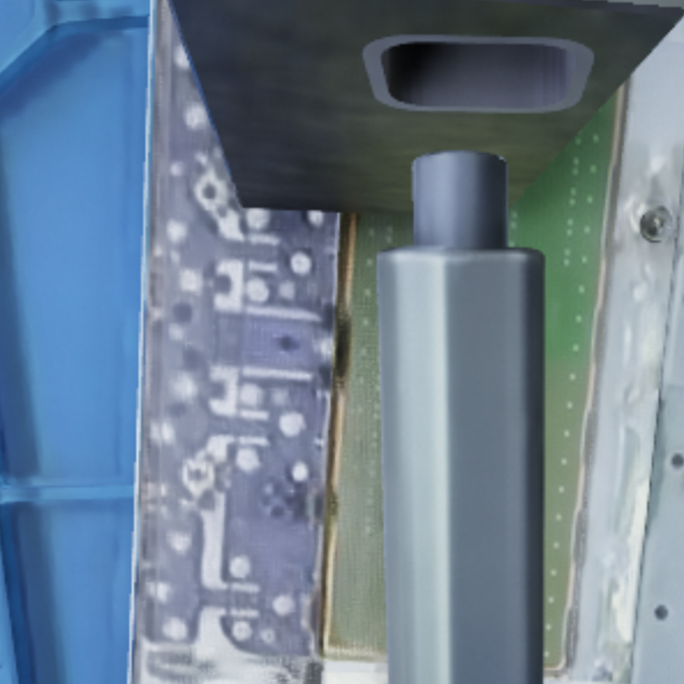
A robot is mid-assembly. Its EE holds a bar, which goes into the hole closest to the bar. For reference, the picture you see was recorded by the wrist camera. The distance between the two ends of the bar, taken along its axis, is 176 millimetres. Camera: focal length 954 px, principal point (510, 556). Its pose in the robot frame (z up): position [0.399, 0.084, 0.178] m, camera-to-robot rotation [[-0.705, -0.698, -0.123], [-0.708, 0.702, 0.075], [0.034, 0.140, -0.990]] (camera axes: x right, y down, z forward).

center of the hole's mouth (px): (478, 78)
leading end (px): (460, 161)
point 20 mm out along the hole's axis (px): (478, 282)
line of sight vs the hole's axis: 71.4 deg
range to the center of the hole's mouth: 10.8 cm
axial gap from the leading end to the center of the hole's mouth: 8.2 mm
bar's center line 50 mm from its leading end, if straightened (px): (462, 642)
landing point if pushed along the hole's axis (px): (460, 76)
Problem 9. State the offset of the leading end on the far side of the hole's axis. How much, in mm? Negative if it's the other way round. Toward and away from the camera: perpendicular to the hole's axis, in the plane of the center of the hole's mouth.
-0.3
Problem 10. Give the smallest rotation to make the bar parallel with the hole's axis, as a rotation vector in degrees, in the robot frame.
[1, 1, 0]
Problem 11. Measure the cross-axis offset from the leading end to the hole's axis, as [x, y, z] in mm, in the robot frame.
[-1.3, -1.3, -0.3]
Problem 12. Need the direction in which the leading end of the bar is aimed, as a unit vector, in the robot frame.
[0.71, -0.70, 0.02]
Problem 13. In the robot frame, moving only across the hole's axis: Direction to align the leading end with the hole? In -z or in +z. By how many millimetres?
-z, 0.3 mm
